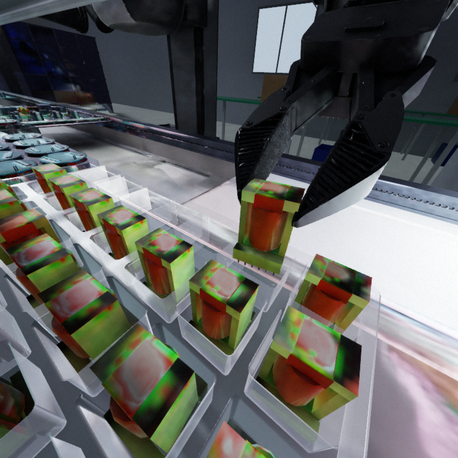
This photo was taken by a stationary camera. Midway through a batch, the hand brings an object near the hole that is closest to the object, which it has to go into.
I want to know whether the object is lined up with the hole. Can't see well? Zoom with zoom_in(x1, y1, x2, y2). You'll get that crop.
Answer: zoom_in(180, 170, 350, 340)
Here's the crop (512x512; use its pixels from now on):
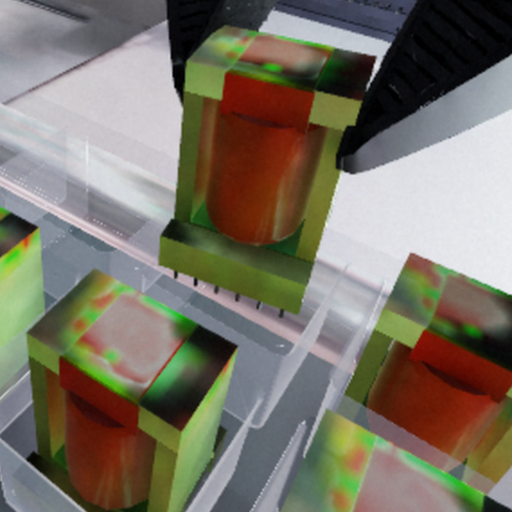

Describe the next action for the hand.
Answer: Roll the object 11° clockwise, as seen from its top. Then guide it straight in.

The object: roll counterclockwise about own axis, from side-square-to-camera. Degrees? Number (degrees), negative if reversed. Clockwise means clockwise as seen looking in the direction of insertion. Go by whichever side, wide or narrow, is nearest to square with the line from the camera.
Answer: -10

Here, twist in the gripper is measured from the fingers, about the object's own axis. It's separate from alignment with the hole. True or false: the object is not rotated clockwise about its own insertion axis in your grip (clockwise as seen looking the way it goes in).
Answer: True
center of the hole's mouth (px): x=248, y=263
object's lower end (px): x=246, y=254
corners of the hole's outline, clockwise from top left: x=134, y=271, x=219, y=192, x=355, y=256, x=287, y=360
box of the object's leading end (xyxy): [173, 202, 312, 318]
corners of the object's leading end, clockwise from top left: x=217, y=202, x=312, y=232, x=282, y=318, x=173, y=278
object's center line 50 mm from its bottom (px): x=282, y=68
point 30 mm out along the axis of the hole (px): x=270, y=165
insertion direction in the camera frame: [-0.06, 0.80, 0.59]
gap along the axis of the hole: 3.5 mm
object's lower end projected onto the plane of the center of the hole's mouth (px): x=244, y=264
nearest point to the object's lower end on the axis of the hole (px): x=250, y=253
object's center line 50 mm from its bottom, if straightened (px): x=288, y=66
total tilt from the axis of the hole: 2°
